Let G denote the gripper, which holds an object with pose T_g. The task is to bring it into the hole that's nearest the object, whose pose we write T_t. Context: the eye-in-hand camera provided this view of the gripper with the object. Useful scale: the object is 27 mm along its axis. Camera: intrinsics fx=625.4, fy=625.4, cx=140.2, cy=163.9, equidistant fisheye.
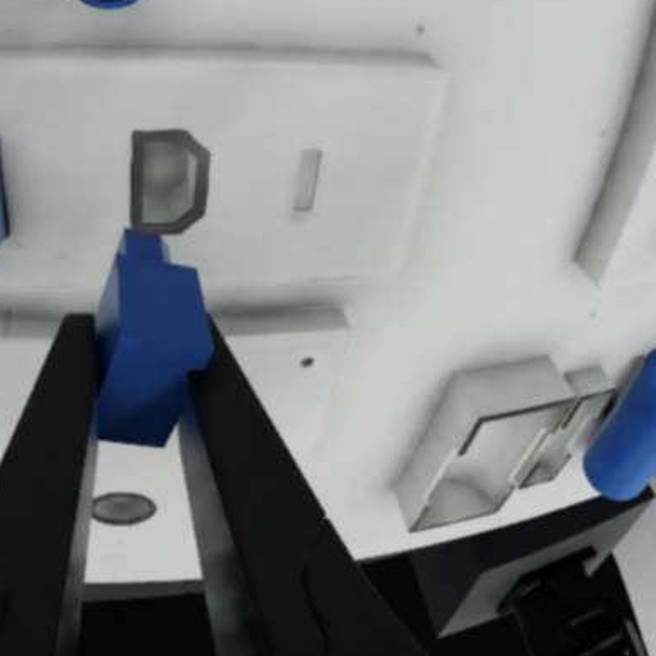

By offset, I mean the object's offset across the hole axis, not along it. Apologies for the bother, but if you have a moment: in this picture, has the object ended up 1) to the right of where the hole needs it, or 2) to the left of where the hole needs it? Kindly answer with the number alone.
2
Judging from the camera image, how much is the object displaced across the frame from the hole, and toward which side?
8 mm toward the left
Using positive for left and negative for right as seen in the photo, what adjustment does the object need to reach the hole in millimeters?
-8 mm
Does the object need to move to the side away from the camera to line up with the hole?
No
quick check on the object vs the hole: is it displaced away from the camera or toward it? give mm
away from the camera, 3 mm
